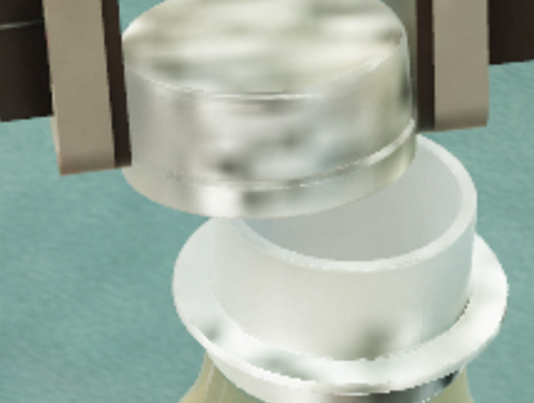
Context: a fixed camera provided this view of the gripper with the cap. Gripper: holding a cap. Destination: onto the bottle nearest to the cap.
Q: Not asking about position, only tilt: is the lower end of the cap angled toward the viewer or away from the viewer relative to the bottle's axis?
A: Toward

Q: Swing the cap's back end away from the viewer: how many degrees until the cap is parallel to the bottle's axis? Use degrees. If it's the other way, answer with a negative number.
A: -9

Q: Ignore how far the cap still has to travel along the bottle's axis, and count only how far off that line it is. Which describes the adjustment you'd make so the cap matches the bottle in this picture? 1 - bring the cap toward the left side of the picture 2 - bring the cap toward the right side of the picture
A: 2

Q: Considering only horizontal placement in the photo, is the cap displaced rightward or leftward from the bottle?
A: It's displaced leftward.

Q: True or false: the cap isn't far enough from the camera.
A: True

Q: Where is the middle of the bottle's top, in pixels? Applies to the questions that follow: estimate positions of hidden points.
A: (345, 191)

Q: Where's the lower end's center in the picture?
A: (268, 153)

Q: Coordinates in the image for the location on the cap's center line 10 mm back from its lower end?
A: (262, 57)

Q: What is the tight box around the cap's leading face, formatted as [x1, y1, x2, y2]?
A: [120, 89, 417, 220]

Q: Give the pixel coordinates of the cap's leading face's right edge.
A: (417, 147)

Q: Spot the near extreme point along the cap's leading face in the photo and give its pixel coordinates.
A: (262, 220)

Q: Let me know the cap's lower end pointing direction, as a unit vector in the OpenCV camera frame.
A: [0.08, 0.88, 0.46]

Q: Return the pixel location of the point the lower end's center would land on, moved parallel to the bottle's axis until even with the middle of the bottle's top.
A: (266, 195)
